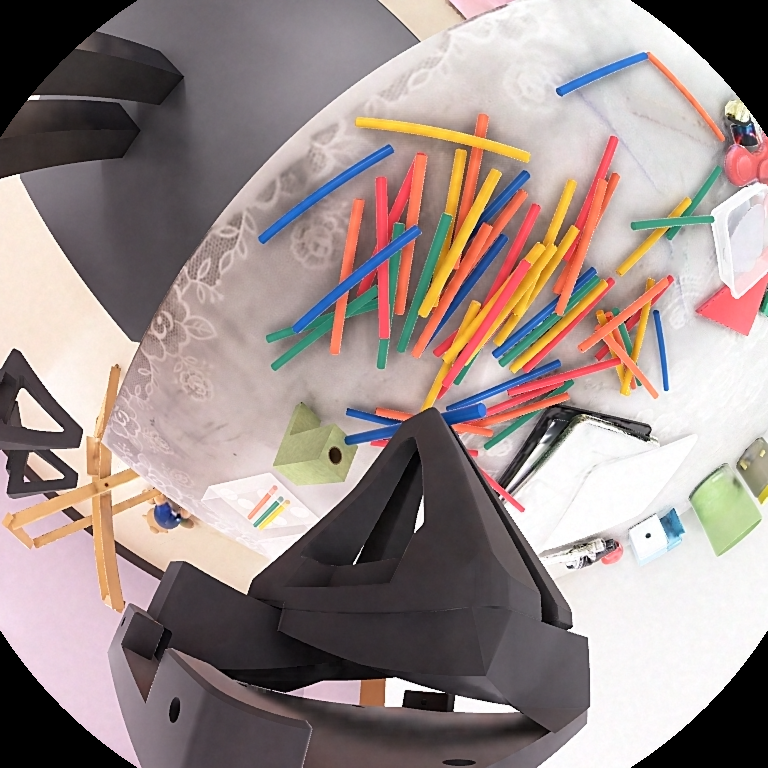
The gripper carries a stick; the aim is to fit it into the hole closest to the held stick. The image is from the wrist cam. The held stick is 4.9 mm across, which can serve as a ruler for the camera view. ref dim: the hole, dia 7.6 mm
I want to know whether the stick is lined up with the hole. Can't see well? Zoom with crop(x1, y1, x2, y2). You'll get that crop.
crop(300, 380, 410, 490)
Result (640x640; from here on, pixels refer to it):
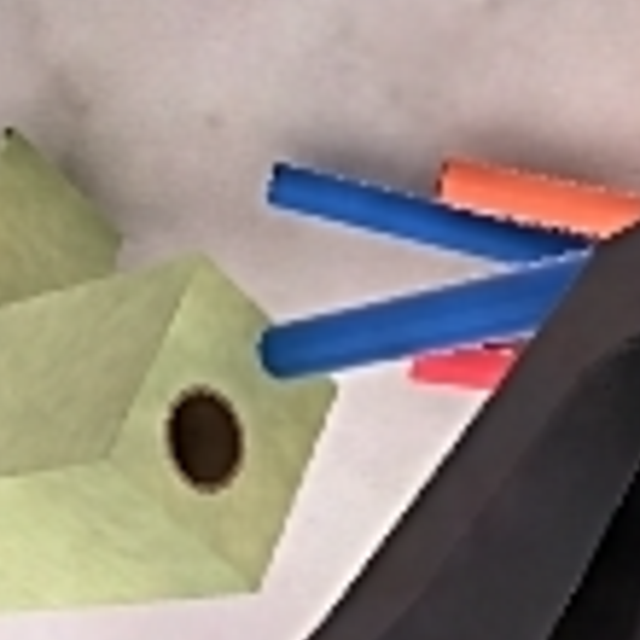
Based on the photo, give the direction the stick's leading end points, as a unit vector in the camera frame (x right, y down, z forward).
[-0.64, 0.26, 0.72]
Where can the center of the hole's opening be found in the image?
[205, 439]
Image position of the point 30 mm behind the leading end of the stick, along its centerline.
[517, 302]
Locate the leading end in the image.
[279, 353]
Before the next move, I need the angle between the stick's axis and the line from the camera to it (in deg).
35°
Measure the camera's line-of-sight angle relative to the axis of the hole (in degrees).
43°
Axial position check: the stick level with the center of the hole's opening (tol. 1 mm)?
yes
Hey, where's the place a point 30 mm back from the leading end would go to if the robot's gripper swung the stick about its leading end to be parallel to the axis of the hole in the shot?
[572, 285]
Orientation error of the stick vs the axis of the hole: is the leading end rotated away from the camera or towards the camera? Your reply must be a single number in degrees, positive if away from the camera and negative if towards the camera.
12
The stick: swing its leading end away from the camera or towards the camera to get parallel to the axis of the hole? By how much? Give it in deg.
towards, 12°
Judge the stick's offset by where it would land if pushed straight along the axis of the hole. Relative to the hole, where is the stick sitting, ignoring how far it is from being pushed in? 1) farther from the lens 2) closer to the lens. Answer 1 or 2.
1
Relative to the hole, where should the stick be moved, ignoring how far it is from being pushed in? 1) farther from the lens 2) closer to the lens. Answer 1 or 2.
2
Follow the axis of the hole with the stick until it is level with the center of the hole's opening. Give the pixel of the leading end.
[275, 353]
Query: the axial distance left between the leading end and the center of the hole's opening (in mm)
0.5 mm
